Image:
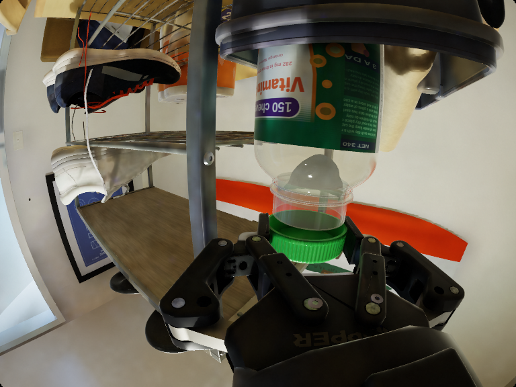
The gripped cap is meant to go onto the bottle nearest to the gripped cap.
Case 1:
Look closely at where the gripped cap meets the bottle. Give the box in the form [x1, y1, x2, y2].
[240, 140, 360, 260]
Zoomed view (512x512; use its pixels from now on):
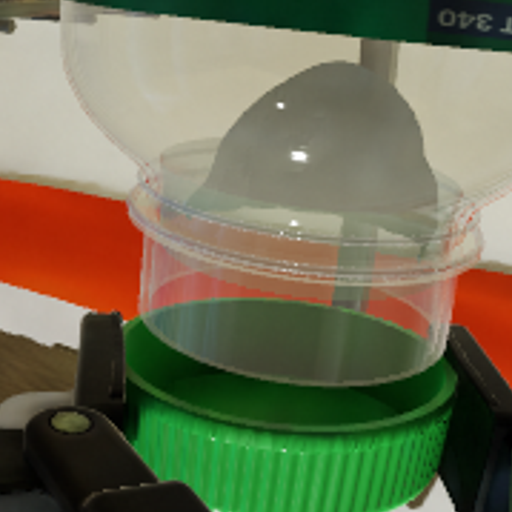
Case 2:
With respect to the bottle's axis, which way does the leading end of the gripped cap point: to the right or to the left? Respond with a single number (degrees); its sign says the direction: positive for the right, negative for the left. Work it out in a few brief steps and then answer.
Leading end at (284, 353)
10 mm back along its center line: (278, 407)
If it were straight, that would be at (277, 405)
The difference has a component of 1.4 px to the right
At about 5.77 px/mm, that's 1.4 / 5.77 = 0.2 mm
Its back end leans asin(0.2 / 10) = 1° that way, so its leading end points to the left
Final answer: -1
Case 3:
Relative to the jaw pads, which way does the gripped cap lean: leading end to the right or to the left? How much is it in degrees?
0°
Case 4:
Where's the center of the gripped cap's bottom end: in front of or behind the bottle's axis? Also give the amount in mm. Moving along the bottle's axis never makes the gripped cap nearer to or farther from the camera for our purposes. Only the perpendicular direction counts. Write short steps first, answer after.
Leading end at (284, 353), bottle at (292, 317)
Gap along the axis ≈ 8.1 mm
Pushed straight on, it lands at (290, 309)
Its miss has a component of 8.5 px away from the viewer
Scale that way ≈ 2.28 px/mm
Offset = 8.5 / 2.28 = 3.7 mm
Final answer: Behind, 3.7 mm
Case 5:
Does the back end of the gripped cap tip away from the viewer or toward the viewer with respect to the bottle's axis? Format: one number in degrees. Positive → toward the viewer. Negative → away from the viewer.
3
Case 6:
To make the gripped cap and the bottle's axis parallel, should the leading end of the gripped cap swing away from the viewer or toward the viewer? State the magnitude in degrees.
Toward, 3°
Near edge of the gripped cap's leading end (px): (272, 430)
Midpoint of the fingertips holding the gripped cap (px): (268, 354)
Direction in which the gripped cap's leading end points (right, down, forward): [0.03, -0.97, -0.25]
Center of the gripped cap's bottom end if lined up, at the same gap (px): (286, 362)
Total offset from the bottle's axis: 3.8 mm
